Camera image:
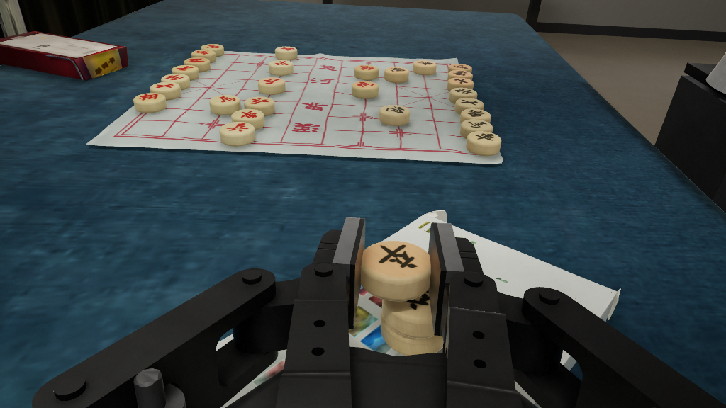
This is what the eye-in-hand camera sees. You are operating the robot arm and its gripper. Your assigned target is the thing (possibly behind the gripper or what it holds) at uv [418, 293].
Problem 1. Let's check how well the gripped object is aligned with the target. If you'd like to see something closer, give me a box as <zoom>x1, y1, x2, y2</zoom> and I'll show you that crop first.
<zoom>290, 188, 510, 408</zoom>
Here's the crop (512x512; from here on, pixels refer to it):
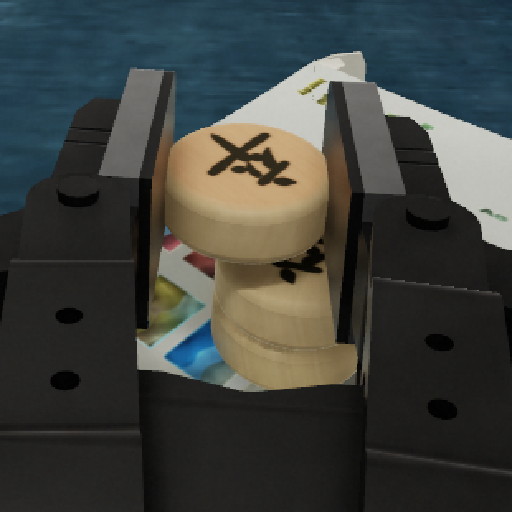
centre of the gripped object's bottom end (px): (244, 217)
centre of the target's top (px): (300, 246)
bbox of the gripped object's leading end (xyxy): [160, 170, 327, 269]
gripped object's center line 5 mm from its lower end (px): (246, 189)
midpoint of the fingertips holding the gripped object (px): (248, 152)
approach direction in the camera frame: [-0.04, 0.85, 0.52]
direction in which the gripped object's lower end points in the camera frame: [-0.03, 0.89, 0.45]

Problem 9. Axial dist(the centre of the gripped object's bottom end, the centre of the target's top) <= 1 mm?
no
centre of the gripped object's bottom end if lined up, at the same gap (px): (303, 223)
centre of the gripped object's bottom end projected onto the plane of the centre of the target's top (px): (242, 240)
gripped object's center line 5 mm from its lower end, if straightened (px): (246, 191)

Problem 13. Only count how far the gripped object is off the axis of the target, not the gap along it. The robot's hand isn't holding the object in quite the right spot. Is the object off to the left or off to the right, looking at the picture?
It's off to the left.

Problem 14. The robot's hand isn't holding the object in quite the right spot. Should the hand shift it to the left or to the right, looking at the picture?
It should shift it to the right.

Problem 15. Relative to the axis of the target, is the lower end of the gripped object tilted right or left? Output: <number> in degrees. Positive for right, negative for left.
1

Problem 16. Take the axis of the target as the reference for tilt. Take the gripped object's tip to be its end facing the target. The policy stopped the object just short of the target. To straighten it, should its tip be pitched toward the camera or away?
Its tip should be pitched away from the camera.

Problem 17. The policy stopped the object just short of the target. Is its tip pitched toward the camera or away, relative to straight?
Its tip is pitched toward the camera.
